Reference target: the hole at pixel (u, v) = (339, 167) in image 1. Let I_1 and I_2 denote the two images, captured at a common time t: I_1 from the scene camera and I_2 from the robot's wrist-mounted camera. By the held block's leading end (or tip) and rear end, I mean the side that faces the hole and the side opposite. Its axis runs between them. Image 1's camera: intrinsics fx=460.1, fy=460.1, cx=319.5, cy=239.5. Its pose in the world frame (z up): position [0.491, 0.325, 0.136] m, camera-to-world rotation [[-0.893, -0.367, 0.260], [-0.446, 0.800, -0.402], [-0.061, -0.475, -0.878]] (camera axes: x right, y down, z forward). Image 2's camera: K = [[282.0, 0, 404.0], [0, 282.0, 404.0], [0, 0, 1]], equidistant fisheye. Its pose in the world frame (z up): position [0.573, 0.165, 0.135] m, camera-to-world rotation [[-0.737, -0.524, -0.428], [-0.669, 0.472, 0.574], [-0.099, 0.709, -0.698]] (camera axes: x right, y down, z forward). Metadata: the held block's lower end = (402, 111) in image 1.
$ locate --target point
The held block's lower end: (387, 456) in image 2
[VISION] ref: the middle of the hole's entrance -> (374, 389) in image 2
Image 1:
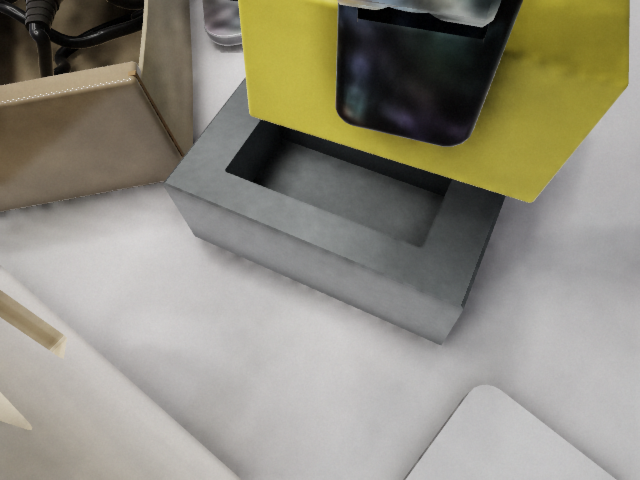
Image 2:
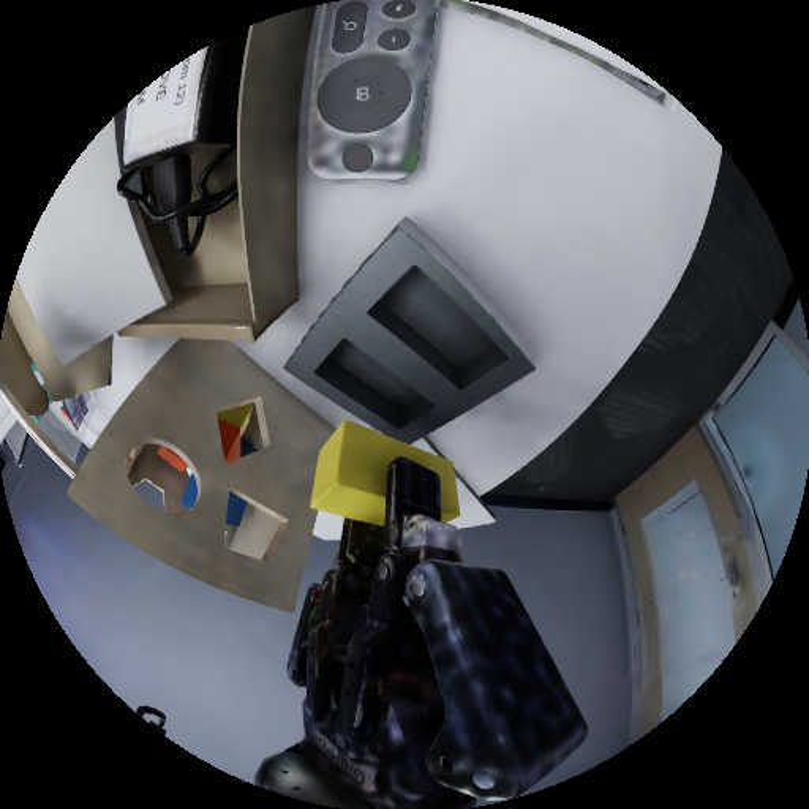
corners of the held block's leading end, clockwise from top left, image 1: (297, 35), (546, 106), (531, 205), (248, 117)
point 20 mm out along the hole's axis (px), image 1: (338, 116)
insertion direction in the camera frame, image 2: [0.10, -0.71, 0.70]

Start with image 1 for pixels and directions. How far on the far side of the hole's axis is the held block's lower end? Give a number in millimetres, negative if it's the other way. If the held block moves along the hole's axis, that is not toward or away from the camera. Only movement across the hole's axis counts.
-9
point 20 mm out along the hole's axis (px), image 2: (367, 418)
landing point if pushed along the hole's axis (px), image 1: (391, 194)
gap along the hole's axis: 31 mm

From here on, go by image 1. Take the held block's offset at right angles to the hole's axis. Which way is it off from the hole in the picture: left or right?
Right

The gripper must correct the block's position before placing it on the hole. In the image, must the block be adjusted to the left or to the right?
To the left
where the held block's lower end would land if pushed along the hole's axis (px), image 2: (395, 408)

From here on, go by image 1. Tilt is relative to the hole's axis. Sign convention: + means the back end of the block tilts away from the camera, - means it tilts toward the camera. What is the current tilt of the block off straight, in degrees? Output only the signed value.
+1.8

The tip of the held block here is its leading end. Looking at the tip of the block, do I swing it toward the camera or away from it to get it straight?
Away
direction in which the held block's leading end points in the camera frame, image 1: [-0.06, 0.49, 0.87]

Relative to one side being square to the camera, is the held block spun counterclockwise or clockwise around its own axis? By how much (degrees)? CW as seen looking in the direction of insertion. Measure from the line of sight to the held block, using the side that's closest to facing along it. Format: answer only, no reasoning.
clockwise, 2.7°
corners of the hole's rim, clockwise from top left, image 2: (343, 337), (436, 406), (399, 429), (313, 372)

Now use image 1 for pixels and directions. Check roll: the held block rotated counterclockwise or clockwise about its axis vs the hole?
counterclockwise

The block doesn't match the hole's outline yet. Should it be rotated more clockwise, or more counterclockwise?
It should be rotated more clockwise.

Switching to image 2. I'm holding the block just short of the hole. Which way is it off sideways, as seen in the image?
Right.

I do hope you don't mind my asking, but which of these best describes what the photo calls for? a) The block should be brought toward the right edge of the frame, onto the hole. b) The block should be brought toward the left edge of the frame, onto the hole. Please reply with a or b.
b
